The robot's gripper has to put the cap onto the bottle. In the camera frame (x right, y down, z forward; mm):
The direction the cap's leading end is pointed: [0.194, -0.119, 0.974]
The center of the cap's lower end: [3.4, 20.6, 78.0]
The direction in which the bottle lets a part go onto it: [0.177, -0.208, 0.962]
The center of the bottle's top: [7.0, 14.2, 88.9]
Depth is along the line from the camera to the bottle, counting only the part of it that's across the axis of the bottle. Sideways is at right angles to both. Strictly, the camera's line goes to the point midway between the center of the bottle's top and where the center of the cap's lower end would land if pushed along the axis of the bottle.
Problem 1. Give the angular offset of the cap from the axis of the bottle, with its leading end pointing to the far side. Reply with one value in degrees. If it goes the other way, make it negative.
+5
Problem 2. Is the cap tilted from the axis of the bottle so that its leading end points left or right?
Right
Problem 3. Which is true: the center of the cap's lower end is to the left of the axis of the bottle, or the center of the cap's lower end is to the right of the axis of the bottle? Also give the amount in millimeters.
0 mm
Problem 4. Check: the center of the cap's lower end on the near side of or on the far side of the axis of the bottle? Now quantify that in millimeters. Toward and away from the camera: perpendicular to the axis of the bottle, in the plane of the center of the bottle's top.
Far side, 4 mm
